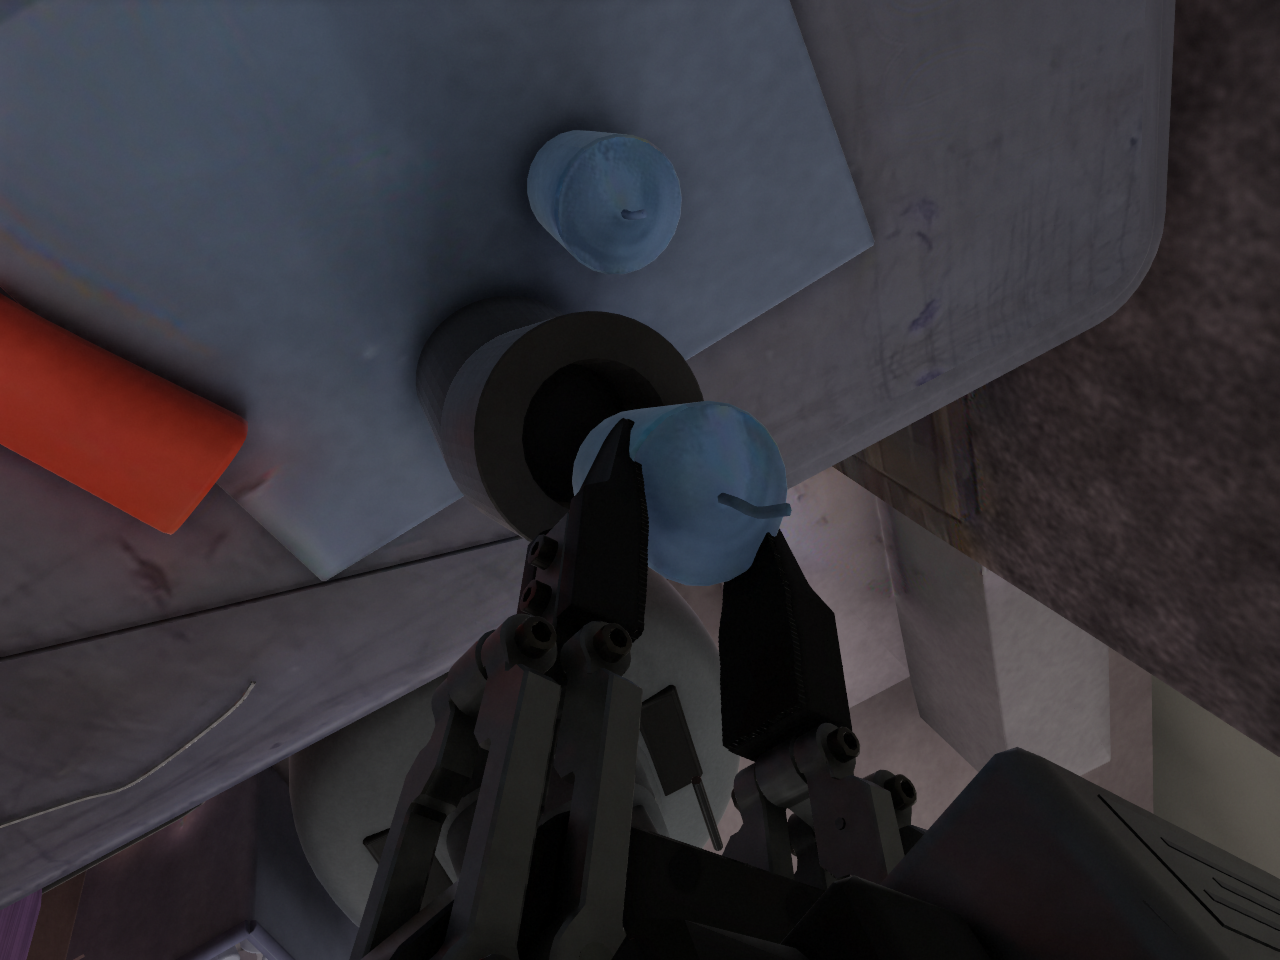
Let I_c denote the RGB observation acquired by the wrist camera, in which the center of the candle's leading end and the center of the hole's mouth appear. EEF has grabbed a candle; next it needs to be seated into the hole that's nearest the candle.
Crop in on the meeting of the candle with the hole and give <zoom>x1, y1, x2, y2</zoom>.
<zoom>390, 230, 850, 690</zoom>
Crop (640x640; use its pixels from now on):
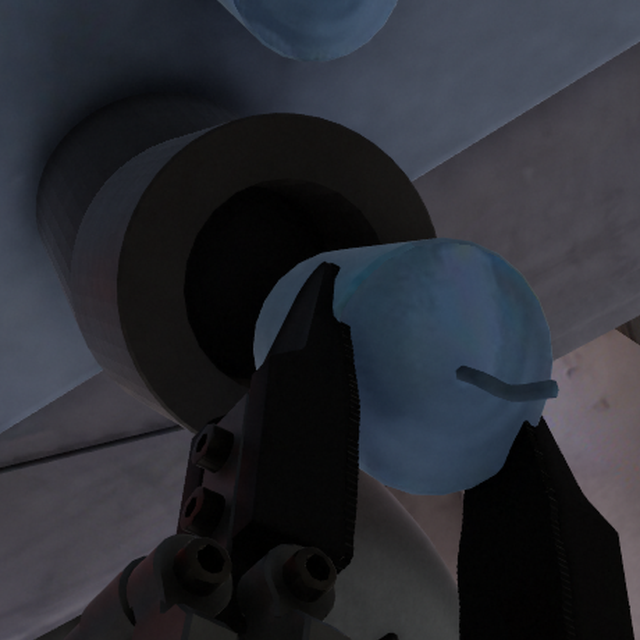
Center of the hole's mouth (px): (290, 288)
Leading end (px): (339, 344)
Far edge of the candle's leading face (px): (421, 358)
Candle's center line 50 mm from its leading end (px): (476, 375)
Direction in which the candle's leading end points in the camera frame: [-0.39, -0.09, 0.92]
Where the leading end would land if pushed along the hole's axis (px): (331, 342)
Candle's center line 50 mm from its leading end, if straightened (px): (475, 374)
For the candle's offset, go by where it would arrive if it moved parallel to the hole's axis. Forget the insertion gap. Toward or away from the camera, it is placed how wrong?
Too far away from the camera
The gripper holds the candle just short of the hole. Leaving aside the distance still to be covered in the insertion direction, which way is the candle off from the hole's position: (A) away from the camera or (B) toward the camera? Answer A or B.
A
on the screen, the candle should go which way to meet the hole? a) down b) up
b
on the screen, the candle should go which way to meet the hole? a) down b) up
b
